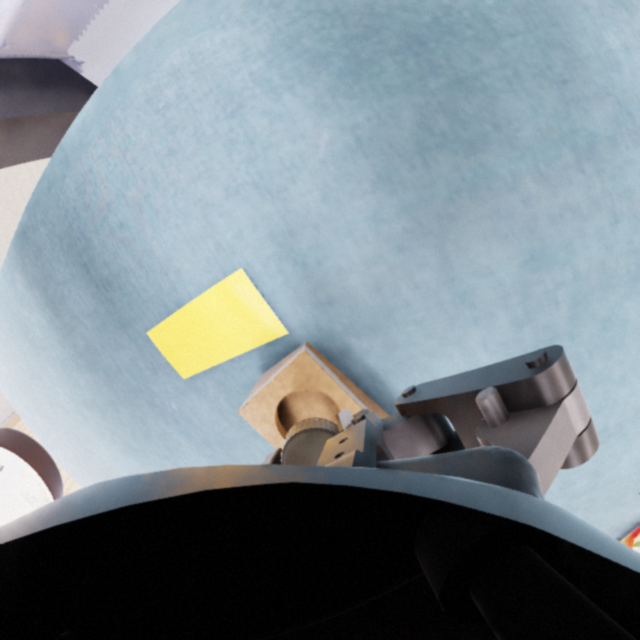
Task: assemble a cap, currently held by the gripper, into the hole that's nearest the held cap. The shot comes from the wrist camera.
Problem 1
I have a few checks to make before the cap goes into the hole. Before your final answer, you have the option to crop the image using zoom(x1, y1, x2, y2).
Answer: zoom(250, 350, 410, 510)
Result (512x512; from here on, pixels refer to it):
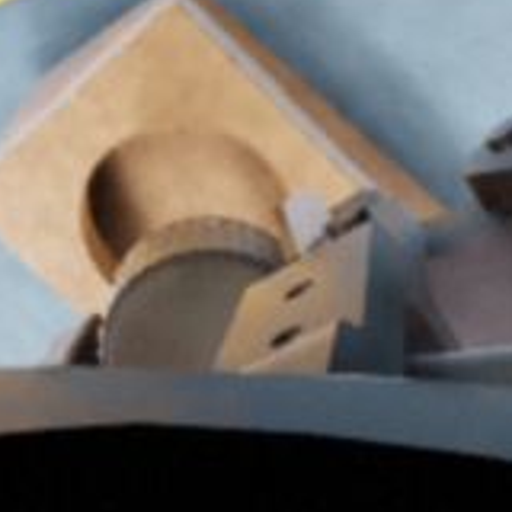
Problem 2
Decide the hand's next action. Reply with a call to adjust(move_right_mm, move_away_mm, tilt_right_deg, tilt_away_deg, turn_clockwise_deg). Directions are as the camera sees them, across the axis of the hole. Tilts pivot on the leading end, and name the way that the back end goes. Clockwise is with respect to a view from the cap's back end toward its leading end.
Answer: adjust(-4.3, -3.8, 0, 9, 0)
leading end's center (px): x=214, y=316
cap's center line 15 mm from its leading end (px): x=215, y=350
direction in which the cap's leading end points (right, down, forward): [-0.02, 0.09, 1.00]
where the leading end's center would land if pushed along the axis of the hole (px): x=212, y=245
